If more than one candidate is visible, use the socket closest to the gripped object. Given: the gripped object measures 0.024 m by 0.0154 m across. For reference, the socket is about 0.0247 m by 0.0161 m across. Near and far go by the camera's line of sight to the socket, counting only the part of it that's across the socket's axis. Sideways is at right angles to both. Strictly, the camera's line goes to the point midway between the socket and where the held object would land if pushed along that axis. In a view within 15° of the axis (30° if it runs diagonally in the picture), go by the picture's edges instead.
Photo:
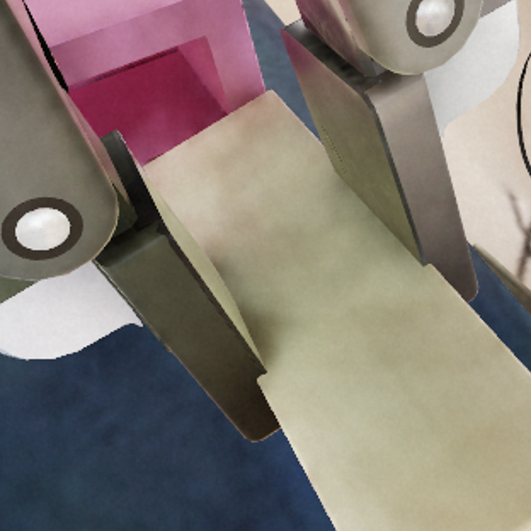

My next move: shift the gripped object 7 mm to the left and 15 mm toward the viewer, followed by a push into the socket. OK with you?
No. Tilt the gripped object's back end 3 deg toward the viewer, pivoting on its leading end. Turn it 10 deg clockwise, as seen from its back end. Then make that move, and push it straight in.
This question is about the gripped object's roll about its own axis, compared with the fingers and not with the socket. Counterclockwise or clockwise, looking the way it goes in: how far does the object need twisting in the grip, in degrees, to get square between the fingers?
clockwise, 2 degrees
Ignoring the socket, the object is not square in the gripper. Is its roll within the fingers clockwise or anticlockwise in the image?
Anticlockwise
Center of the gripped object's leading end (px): [227, 159]
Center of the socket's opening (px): [146, 110]
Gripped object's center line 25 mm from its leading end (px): [289, 248]
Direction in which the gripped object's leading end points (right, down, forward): [-0.47, -0.57, 0.67]
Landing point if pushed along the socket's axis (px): [225, 157]
